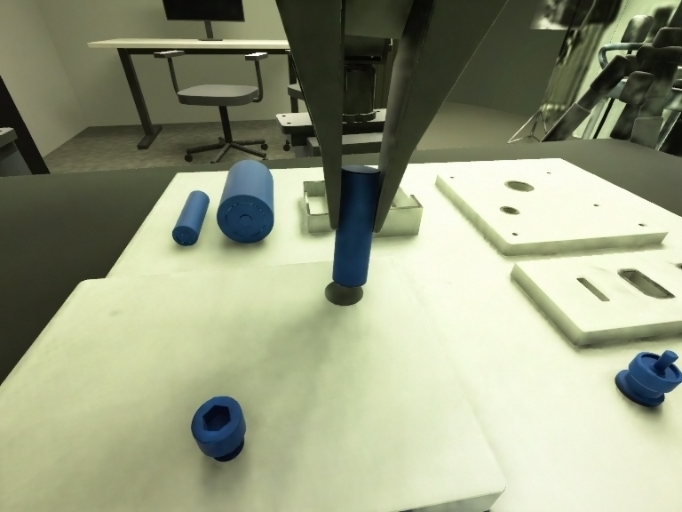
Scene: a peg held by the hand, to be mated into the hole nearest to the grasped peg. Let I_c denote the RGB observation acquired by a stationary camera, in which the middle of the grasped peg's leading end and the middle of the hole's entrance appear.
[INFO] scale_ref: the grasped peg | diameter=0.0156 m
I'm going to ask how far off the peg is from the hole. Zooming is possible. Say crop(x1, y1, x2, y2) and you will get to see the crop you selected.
crop(240, 160, 430, 350)
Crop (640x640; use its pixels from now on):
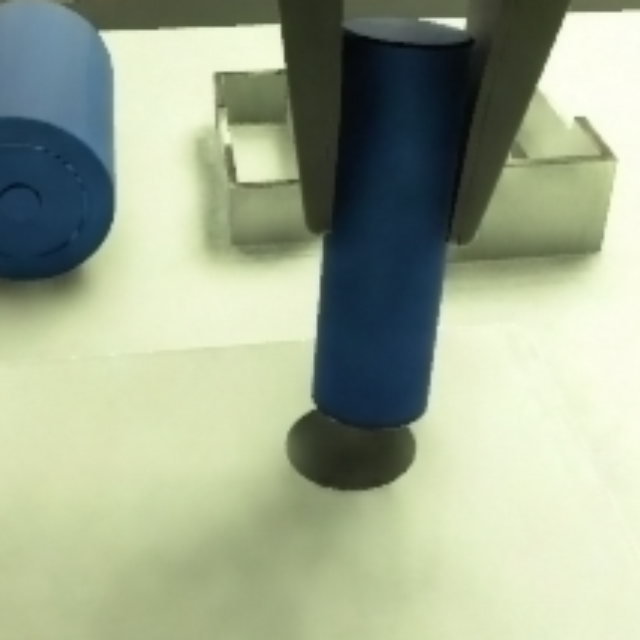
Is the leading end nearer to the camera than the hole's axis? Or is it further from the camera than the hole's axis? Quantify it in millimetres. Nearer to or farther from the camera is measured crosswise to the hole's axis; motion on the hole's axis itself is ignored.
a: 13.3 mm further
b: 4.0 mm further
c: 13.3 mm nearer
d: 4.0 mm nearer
b
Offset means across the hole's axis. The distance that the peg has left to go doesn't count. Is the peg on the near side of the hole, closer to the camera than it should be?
No
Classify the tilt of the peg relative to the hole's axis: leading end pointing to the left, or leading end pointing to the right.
left
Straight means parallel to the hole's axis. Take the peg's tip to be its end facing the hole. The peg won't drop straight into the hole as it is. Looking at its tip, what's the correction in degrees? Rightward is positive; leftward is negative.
+3°
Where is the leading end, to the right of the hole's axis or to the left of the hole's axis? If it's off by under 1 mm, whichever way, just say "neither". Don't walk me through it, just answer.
right
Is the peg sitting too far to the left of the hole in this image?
No
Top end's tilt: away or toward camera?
away
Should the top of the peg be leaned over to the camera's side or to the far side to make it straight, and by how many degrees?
To the camera's side, 10 degrees.
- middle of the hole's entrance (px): (350, 444)
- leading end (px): (369, 401)
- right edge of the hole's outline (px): (415, 446)
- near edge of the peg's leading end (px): (369, 432)
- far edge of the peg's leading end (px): (369, 373)
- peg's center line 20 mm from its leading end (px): (383, 264)
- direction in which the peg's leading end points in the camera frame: [-0.08, 0.90, 0.44]
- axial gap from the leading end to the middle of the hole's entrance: 4.2 mm
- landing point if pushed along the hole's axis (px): (368, 425)
